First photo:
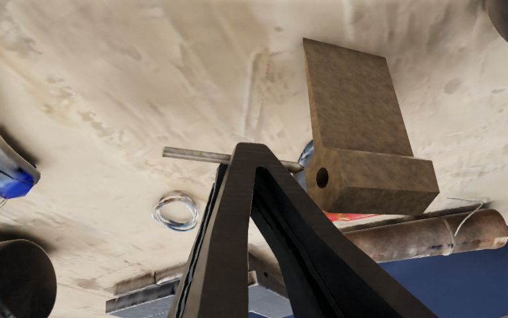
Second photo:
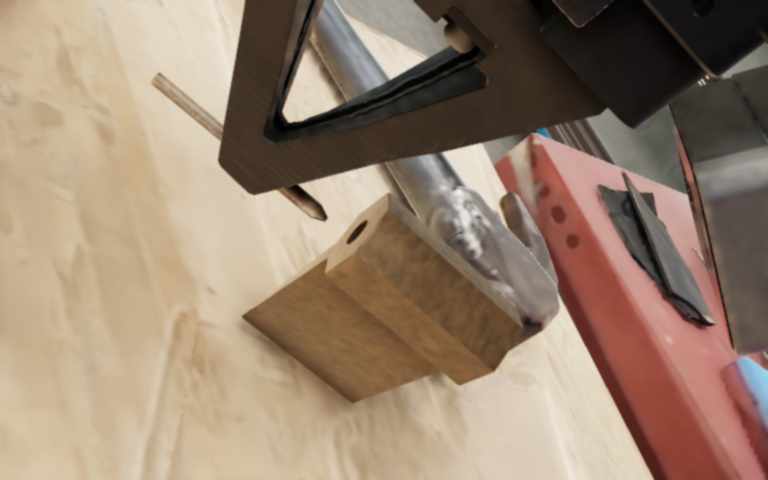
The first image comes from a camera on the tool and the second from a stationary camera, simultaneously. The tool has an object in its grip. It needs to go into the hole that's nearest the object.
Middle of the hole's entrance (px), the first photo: [322, 178]
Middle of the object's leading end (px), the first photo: [303, 168]
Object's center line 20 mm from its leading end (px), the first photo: [250, 162]
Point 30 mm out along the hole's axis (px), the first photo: [243, 172]
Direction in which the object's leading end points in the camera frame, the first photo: [0.91, 0.12, 0.40]
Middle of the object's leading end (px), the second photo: [326, 219]
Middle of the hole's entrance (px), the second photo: [357, 232]
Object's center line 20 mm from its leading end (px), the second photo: [258, 163]
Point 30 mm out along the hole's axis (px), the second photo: [256, 145]
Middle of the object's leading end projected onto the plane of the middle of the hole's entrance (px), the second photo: [348, 239]
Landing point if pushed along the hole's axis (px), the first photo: [320, 170]
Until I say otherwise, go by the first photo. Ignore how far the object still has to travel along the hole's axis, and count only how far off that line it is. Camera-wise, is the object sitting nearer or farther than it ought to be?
farther
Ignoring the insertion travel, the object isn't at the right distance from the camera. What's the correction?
Bring it closer to the camera.
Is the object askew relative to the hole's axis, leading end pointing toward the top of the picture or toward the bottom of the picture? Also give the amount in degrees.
Down, 2°
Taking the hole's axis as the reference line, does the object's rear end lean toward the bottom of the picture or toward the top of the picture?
Up
